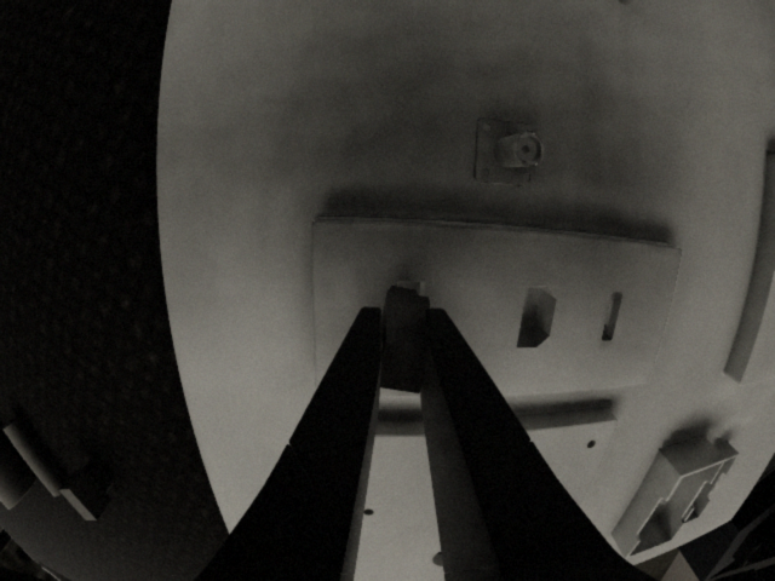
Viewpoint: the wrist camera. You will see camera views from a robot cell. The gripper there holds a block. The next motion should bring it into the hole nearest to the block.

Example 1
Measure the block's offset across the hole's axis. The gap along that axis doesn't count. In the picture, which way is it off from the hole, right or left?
left

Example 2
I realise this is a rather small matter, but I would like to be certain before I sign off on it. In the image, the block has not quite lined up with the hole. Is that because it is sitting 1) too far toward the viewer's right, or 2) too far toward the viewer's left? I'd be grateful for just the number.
2

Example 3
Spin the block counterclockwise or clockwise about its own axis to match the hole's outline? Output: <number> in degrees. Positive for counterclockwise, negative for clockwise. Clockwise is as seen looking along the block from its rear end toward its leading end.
9

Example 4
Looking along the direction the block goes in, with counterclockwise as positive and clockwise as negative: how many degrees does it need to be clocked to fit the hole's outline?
9°

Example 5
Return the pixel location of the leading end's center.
(396,321)

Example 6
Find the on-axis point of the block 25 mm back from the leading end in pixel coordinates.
(402,367)

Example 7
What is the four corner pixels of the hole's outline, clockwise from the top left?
(396,280), (426,281), (420,350), (393,349)

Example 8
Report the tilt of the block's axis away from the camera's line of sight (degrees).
21°

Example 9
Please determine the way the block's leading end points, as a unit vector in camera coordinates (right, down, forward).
[-0.03, -0.28, 0.96]

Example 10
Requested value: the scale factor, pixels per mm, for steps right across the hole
3.8

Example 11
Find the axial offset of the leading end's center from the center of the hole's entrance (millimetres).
2.8 mm

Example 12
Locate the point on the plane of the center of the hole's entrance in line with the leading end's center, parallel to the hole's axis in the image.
(395,317)
